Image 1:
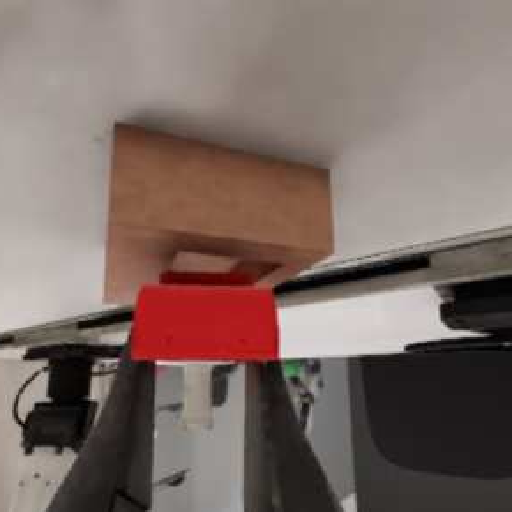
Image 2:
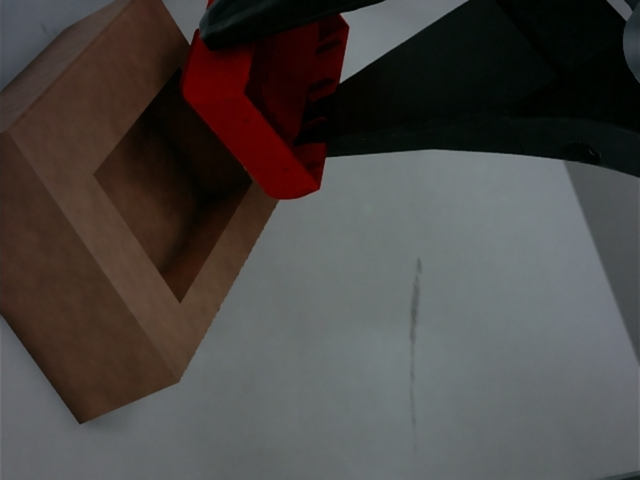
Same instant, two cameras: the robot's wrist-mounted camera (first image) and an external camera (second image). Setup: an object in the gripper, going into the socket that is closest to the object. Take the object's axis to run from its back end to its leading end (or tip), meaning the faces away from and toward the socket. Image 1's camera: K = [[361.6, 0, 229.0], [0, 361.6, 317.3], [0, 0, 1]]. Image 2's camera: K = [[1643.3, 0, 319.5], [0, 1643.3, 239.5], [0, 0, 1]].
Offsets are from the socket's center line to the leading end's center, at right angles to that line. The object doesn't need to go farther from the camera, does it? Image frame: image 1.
Yes, it does.
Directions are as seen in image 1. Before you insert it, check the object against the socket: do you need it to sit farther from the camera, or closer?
Farther
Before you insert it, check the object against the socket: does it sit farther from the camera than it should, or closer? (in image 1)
Closer
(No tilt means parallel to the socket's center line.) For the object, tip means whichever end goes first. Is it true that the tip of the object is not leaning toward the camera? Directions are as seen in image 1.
No
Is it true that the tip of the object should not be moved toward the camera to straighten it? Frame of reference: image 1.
Yes
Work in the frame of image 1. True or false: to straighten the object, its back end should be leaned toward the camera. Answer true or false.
true
